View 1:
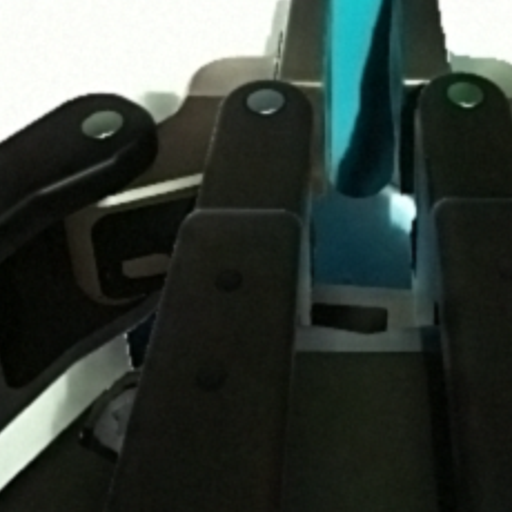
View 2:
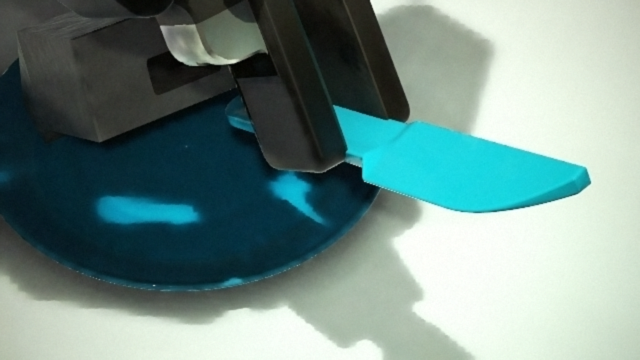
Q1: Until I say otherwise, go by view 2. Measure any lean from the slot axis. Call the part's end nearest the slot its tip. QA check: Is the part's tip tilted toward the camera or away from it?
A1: The tip is tilted 2.0° toward the camera.

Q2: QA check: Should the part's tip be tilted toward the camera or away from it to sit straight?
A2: The tip should be tilted 2.0° away from the camera.

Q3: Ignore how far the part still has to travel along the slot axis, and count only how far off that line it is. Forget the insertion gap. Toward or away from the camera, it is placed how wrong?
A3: Too much toward the camera

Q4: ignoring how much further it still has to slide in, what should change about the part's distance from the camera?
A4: make it farther

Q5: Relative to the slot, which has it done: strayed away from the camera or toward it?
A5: toward

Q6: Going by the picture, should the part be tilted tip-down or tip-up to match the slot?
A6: tip-down

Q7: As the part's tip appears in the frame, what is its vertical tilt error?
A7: Tip tilted up

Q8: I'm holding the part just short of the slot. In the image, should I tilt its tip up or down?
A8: Down

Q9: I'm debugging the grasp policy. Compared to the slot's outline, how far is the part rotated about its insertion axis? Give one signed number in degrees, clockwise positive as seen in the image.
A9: -11.5°

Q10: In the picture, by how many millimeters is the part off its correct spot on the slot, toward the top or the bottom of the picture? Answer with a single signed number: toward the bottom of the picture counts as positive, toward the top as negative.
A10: +6.1 mm

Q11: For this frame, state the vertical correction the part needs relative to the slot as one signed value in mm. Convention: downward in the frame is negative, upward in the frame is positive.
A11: +6.1 mm

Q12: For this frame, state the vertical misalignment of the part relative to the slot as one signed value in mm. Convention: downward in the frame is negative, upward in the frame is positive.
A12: -6.1 mm

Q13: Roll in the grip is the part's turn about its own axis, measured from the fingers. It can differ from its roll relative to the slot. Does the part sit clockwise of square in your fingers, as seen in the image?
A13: No

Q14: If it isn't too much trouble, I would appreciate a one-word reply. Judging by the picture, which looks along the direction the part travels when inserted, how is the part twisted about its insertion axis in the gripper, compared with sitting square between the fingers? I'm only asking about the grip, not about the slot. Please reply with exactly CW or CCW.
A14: CCW
